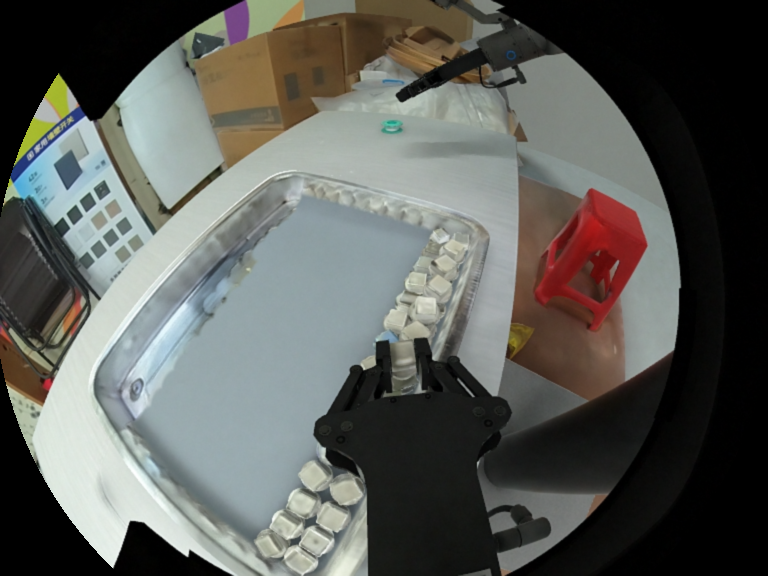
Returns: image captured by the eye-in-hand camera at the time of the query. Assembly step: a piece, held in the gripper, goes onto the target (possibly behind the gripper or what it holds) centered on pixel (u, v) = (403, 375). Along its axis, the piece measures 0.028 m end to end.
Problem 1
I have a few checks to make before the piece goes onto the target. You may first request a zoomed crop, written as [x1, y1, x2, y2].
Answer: [350, 320, 450, 420]
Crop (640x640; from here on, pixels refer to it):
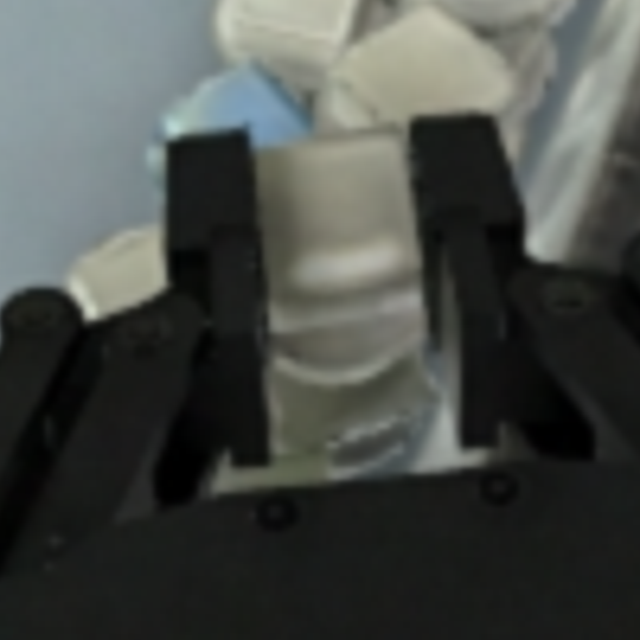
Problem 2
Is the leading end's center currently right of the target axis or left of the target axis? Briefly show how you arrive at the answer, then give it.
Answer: Leading end at [330, 309], target at [339, 357]
Gap along the axis ≈ 24.2 mm
Pushed straight on, it lands at [323, 373]
Its miss has a component of 13.7 px left
Scale that way ≈ 7.78 px/mm
Offset = 13.7 / 7.78 = 1.8 mm
Final answer: left
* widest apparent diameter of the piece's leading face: 169 px
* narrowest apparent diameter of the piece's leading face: 155 px
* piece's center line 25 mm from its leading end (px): [334, 222]
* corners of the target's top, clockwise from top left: [235, 313], [384, 261], [445, 400], [292, 456]
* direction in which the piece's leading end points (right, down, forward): [0.04, 0.62, 0.78]
